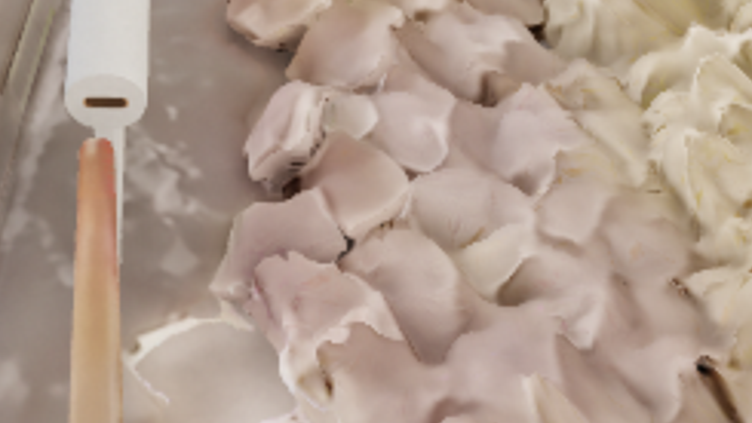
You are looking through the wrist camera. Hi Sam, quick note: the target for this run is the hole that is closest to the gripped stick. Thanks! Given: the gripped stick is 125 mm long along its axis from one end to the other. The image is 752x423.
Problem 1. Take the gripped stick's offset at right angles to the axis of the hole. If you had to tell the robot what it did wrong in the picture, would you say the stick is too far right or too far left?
I'd say it's too far left.
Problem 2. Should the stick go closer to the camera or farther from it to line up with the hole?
Closer
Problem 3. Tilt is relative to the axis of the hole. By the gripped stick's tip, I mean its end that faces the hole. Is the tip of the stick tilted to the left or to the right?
The tip is tilted to the left.
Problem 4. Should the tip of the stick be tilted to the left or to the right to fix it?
The tip should be tilted to the right.
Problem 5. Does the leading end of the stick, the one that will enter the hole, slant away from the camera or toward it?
away
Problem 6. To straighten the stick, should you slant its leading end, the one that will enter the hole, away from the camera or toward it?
toward
